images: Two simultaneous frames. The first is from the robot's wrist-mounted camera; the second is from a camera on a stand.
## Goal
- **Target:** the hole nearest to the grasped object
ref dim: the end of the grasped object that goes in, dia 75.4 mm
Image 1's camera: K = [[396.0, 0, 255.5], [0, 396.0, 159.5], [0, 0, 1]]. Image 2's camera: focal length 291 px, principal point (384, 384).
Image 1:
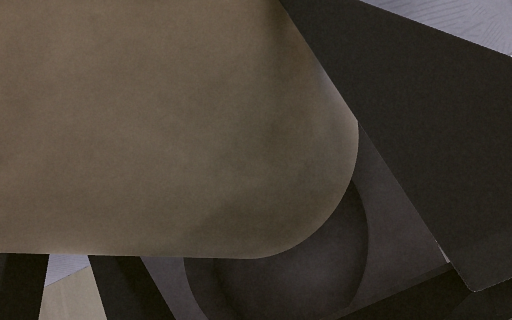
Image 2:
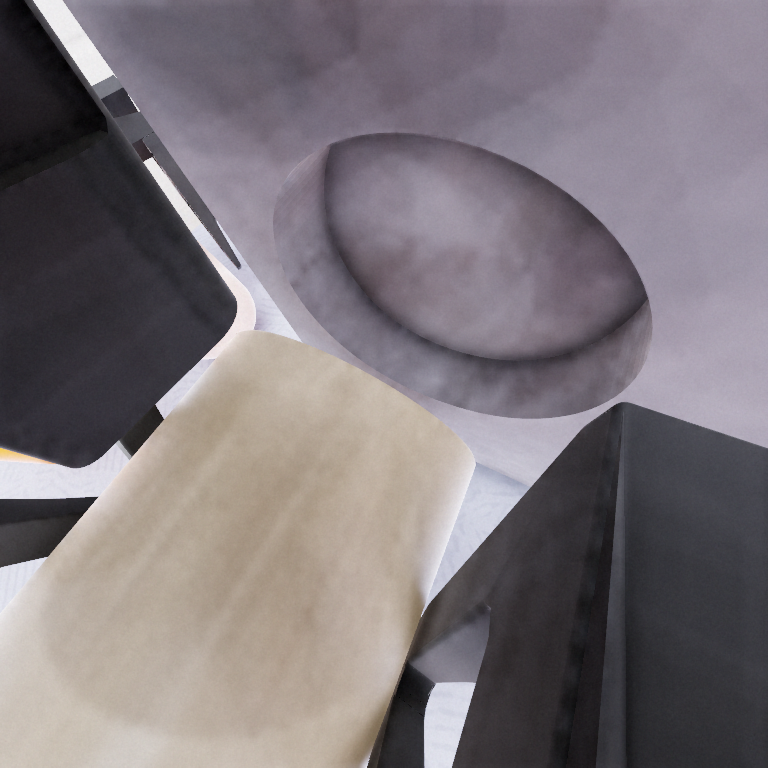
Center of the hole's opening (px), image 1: (263, 236)
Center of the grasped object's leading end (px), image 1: (252, 148)
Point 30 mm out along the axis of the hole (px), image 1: (216, 227)
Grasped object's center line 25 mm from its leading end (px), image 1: (210, 126)
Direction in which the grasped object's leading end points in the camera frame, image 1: [0.50, 0.24, 0.83]
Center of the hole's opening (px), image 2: (425, 333)
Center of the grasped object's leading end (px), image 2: (355, 408)
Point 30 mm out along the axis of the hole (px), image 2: (362, 452)
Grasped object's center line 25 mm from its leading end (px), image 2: (310, 486)
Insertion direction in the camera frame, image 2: [0.45, -0.83, 0.32]
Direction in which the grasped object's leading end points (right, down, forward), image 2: [0.46, -0.83, 0.32]
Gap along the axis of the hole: 17.4 mm
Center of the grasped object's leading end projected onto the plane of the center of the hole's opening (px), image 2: (381, 361)
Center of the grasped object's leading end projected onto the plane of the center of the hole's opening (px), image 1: (276, 160)
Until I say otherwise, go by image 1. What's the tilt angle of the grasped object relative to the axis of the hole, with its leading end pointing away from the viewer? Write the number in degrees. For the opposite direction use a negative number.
1
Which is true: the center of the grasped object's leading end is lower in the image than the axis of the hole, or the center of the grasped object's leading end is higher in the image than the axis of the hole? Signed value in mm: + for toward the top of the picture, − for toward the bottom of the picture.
28.2
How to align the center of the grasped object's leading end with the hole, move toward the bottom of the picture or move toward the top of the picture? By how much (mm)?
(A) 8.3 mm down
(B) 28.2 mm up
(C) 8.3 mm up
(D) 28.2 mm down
D
